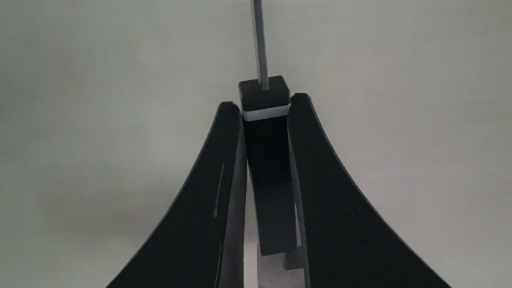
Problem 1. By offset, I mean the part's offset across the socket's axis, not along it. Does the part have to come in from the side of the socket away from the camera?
No

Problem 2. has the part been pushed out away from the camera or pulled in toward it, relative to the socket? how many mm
pulled in toward the camera, 3 mm

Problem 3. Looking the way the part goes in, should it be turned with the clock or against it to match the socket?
With it

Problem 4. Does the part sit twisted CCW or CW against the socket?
It sits twisted 8° CCW.

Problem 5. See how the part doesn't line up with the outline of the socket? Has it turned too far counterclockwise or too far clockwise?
counterclockwise

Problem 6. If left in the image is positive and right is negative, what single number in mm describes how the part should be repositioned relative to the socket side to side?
-8 mm

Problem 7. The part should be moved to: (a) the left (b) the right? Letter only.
b

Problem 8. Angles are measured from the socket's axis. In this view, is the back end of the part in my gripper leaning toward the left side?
No

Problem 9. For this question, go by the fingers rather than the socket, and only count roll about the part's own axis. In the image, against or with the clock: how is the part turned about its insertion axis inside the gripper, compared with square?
against the clock
